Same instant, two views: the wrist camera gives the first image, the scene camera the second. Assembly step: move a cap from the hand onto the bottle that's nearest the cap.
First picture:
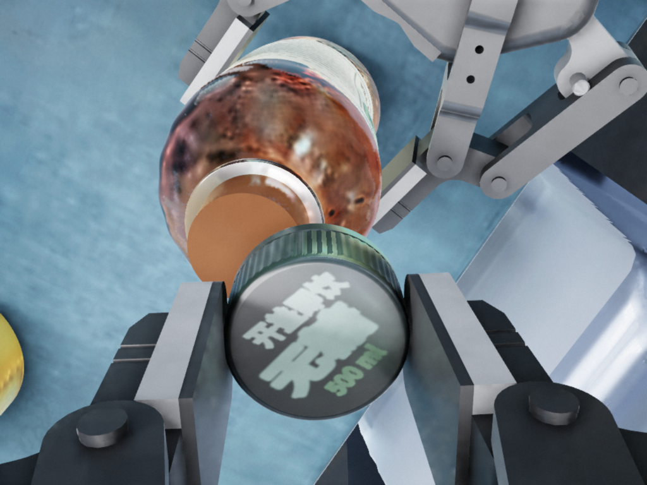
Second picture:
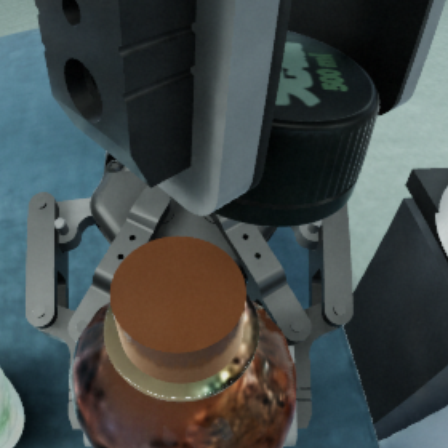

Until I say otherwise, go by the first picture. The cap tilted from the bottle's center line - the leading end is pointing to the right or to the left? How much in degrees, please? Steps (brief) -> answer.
Leading end at (315, 302)
10 mm back along its center line: (318, 328)
If it were straight, that would be at (314, 328)
The difference has a component of 3.6 px to the right
At about 5.94 px/mm, that's 3.6 / 5.94 = 0.6 mm
Its tail end leans asin(0.6 / 10) = 3° that way, so its leading end points to the left
Answer: Left, 3°
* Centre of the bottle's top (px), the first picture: (245, 249)
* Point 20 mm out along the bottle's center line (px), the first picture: (232, 288)
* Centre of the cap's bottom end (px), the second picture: (258, 155)
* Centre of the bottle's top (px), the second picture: (178, 289)
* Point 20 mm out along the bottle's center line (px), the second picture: (175, 217)
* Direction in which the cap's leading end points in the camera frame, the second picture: [0.01, 0.55, 0.84]
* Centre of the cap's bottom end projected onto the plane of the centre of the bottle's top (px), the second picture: (244, 249)
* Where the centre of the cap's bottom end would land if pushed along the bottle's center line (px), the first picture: (318, 253)
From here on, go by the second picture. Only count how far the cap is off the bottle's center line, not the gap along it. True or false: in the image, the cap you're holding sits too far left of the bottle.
False
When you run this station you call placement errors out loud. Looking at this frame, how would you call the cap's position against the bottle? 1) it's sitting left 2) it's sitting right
2
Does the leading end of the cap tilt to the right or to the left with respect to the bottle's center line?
Left
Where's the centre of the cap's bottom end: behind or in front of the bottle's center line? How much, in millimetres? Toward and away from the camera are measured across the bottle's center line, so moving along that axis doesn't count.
Behind, 10.4 mm
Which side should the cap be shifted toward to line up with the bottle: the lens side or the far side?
the lens side
